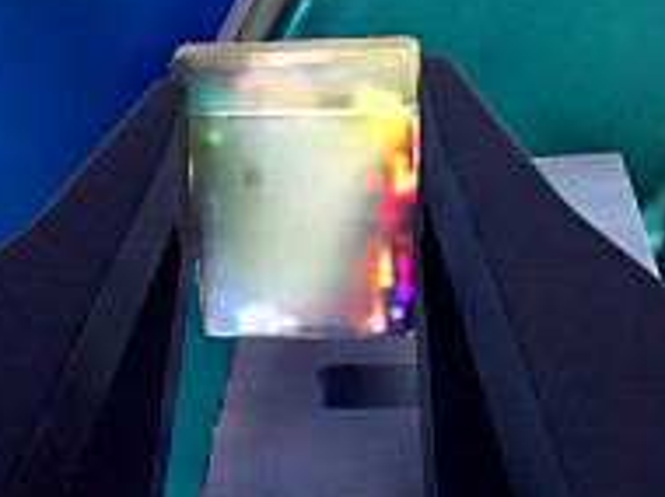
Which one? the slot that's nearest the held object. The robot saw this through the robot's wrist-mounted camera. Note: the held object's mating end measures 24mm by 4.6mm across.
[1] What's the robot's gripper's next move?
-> Tilt the held object's rear end 3 deg toward the camera, pivoting on its leading end. Shift the held object 12.9 mm right and 2.5 mm away from the camera. Then push it straight in.
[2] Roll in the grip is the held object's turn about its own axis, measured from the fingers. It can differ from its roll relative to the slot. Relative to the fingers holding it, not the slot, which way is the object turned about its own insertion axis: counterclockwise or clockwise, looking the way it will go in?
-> Clockwise
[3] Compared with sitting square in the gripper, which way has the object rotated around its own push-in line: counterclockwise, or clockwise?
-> It has rotated clockwise, by 4 degrees.
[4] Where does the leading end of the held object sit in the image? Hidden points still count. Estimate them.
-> [316, 328]
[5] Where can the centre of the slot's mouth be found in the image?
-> [434, 384]
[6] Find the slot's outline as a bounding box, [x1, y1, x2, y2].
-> [314, 357, 555, 408]
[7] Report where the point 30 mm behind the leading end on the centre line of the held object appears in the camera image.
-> [296, 77]
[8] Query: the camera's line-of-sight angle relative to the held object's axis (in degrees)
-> 55 deg
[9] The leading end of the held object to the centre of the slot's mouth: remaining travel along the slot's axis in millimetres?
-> 11.6 mm
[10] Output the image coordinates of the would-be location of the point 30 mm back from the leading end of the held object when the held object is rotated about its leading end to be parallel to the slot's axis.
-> [294, 85]
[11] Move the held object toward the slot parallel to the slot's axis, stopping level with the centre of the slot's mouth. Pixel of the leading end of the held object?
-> [323, 405]
